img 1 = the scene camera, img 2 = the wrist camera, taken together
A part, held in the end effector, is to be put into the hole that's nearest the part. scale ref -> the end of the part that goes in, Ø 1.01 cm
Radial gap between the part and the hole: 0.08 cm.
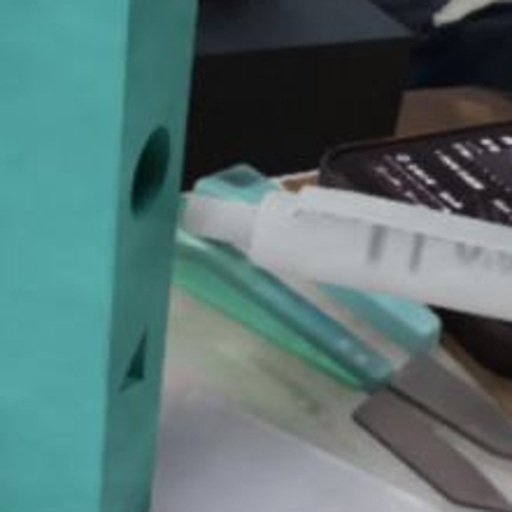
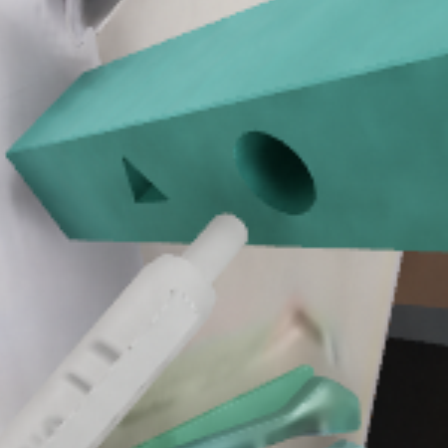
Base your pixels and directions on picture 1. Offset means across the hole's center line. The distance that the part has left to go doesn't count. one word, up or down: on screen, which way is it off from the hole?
down
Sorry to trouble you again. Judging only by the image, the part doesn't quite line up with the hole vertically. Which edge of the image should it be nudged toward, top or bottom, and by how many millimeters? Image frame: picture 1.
Top, 3.4 mm
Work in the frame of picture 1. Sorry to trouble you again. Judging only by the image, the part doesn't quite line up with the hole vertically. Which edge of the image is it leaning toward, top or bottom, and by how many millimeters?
Bottom, 3.4 mm
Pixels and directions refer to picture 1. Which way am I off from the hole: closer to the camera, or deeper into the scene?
Deeper into the scene.
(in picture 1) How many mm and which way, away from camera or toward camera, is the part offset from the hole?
7.4 mm away from the camera.
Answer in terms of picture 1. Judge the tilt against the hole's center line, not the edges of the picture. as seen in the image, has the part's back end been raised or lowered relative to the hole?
it's been raised.
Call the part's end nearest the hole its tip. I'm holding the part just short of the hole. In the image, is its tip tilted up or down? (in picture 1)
Down
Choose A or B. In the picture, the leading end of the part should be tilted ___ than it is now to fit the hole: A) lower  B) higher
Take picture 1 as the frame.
B
